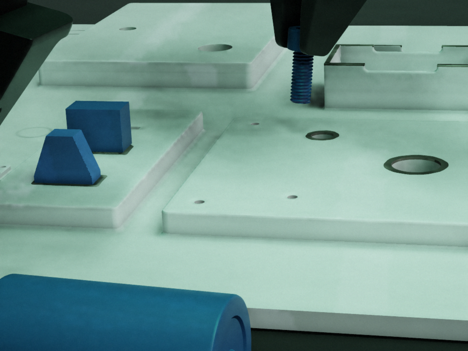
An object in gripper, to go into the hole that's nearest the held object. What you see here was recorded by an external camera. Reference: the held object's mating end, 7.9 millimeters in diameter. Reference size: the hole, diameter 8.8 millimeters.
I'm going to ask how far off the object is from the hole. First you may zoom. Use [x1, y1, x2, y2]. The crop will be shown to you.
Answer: [240, 30, 380, 170]
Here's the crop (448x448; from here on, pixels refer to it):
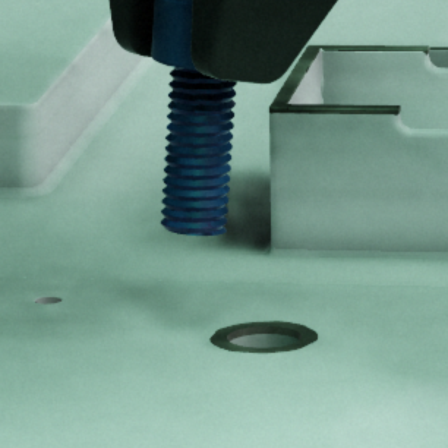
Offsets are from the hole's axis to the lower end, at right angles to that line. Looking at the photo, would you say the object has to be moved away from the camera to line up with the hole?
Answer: No
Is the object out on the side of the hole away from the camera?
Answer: Yes
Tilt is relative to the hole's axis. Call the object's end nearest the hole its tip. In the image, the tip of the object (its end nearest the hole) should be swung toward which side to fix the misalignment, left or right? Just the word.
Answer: right
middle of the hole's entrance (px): (264, 337)
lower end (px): (193, 228)
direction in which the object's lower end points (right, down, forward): [-0.05, 0.96, 0.28]
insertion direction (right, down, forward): [0.04, 0.95, 0.32]
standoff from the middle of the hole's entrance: 13 mm
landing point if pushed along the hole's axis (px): (195, 331)
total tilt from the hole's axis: 5°
